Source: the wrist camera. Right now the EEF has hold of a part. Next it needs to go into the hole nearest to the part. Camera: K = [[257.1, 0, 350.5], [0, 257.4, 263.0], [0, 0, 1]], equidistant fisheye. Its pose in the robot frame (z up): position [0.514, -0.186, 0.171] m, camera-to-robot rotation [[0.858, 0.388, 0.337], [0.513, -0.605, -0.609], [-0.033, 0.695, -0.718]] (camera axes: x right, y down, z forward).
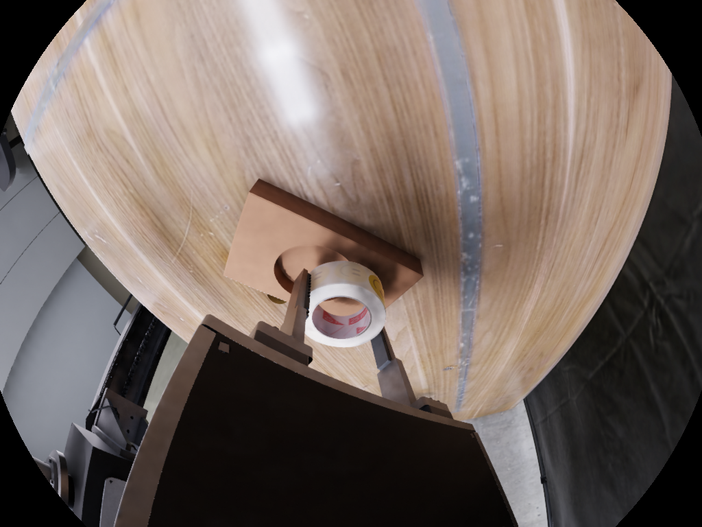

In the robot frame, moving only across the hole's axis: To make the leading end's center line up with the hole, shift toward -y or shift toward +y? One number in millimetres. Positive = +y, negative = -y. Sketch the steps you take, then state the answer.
Move to the right ≈ -25.8 mm, along [0.92, 0.38, 0.00]
Move away from the viewer ≈ 0.6 mm, along [0.38, -0.92, 0.00]
y: -25.8 × 0.38 + 0.6 × -0.92 = -10.4 mm
Final answer: -10.4

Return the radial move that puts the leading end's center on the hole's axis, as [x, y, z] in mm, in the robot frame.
[-23.6, -10.4, 0.0]

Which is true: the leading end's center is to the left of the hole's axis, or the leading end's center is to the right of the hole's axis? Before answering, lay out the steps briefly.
Leading end at (342, 294), hole at (314, 276)
Gap along the axis ≈ 16.1 mm
Pushed straight in, it lands at (343, 279)
Its miss has a component of 30.0 px to the right
Scale that way ≈ 1.16 px/mm
Offset = 30.0 / 1.16 = 25.9 mm
Final answer: Right

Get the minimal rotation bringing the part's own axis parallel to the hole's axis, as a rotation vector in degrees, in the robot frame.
[11, 5, 0]

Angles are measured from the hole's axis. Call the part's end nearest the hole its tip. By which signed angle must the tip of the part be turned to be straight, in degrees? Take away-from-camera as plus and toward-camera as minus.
-12°

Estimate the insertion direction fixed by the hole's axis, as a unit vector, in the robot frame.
[0.00, 0.00, -1.00]
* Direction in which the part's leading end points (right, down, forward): [0.01, -0.53, 0.85]
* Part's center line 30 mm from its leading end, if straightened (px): (340, 325)
